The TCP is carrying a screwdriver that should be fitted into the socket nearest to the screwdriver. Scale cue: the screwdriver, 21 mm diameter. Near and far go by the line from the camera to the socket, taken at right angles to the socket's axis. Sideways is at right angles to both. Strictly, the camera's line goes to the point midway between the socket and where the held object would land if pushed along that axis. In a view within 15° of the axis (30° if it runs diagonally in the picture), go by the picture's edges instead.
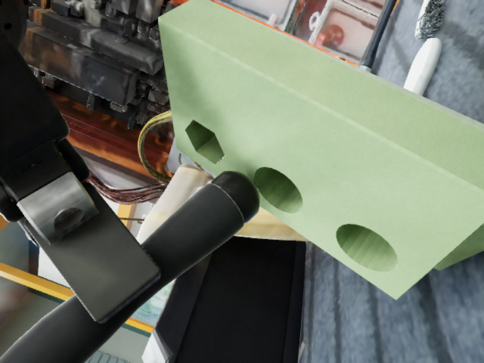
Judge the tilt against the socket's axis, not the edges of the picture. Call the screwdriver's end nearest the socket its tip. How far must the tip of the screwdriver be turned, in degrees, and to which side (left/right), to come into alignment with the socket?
5 degrees, left
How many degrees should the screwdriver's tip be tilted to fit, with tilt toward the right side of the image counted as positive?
-5°
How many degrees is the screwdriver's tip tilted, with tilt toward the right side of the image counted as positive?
5°
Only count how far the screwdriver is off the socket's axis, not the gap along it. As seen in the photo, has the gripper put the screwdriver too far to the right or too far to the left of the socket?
It has put it too far to the left.
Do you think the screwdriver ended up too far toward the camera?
No
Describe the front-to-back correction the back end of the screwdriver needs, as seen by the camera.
Leaning toward the camera
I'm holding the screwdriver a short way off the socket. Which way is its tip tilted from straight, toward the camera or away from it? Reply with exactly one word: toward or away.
toward
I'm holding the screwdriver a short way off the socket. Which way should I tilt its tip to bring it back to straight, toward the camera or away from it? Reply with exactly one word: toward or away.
away
